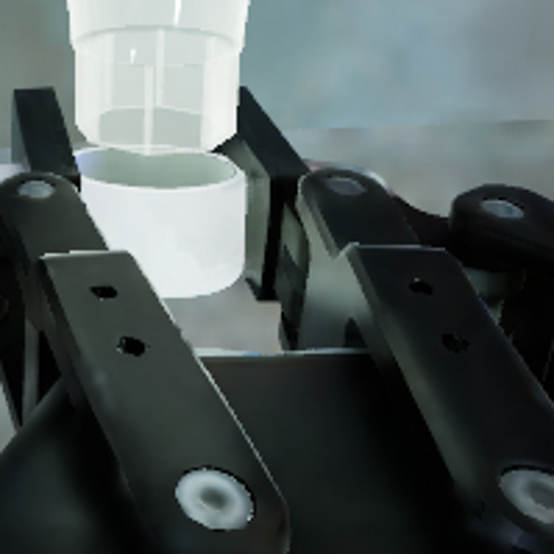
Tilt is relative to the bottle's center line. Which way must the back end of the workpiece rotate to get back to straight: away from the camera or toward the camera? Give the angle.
Away from the camera, 7°

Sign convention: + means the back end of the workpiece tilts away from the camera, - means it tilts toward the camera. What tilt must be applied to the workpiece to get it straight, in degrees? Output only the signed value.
+7

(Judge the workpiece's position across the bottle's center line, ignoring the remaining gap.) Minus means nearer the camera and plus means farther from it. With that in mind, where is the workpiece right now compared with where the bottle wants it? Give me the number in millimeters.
+2.3 mm
